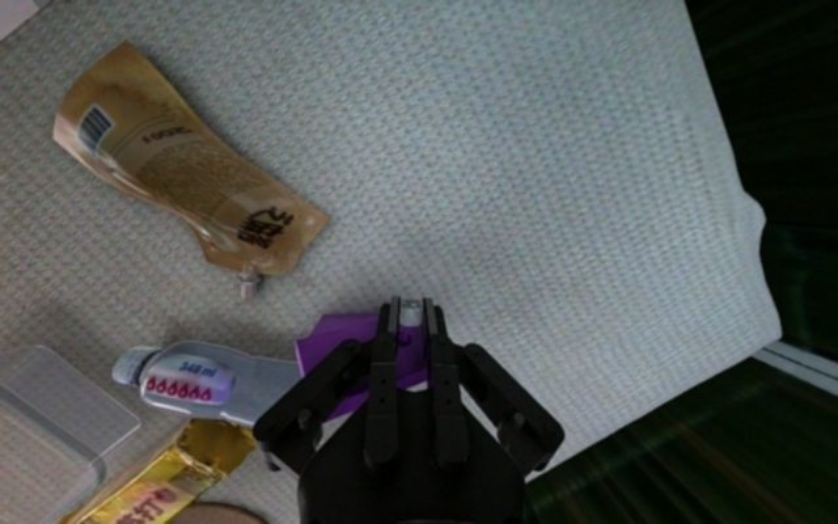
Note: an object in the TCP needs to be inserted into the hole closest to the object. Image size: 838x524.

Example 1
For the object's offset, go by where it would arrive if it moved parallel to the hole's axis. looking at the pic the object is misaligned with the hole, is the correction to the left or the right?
to the left

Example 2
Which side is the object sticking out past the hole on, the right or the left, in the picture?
right

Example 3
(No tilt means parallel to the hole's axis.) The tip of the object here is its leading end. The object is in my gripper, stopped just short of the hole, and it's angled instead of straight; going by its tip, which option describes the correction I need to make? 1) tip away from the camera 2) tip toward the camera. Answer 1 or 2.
1

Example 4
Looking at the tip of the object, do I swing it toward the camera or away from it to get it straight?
Away

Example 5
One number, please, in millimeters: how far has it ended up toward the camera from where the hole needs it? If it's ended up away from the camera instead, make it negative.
+2 mm

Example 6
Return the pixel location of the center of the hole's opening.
[400, 338]

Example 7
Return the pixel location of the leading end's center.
[410, 323]

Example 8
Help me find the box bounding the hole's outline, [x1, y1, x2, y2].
[389, 330, 412, 346]

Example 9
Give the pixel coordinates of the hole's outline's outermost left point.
[389, 336]

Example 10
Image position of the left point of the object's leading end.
[399, 322]

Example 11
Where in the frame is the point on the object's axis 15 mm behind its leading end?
[411, 302]

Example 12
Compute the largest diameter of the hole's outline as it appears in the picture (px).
23 px

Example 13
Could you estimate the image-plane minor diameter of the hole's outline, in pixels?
16 px

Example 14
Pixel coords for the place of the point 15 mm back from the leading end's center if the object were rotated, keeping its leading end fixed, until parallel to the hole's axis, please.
[413, 306]

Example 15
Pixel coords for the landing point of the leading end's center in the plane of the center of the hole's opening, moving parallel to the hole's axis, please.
[407, 341]

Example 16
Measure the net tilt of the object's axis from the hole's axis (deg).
22°
